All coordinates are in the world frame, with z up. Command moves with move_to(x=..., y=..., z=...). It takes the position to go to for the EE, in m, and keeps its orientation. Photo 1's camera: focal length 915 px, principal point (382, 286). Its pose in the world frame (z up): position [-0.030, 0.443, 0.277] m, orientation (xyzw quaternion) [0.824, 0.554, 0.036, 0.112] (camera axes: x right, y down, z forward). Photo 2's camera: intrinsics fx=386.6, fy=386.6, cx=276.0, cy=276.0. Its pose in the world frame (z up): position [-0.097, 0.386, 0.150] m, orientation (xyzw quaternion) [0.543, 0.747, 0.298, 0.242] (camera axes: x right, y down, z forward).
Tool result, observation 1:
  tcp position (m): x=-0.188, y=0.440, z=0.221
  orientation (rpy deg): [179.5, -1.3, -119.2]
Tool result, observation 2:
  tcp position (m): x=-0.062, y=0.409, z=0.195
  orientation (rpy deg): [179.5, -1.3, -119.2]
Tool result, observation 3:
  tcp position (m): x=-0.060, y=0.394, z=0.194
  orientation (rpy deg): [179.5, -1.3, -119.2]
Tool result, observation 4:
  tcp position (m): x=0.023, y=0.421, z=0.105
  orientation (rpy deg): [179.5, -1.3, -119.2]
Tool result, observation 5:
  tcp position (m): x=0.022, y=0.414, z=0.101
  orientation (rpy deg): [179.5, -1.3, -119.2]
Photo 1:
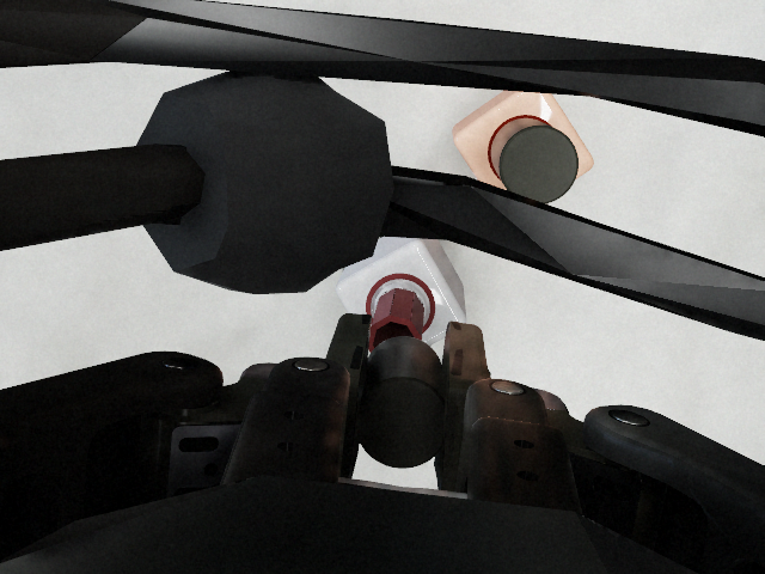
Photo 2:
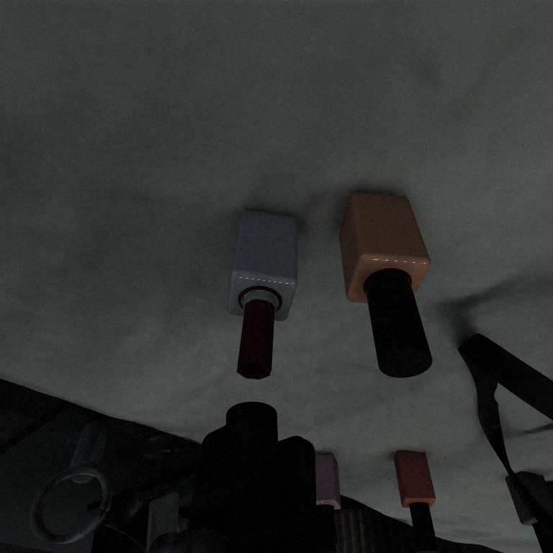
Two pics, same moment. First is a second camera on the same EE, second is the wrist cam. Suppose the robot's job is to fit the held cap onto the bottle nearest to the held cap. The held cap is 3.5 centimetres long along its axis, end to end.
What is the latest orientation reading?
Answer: [179.5, -1.3, -119.2]
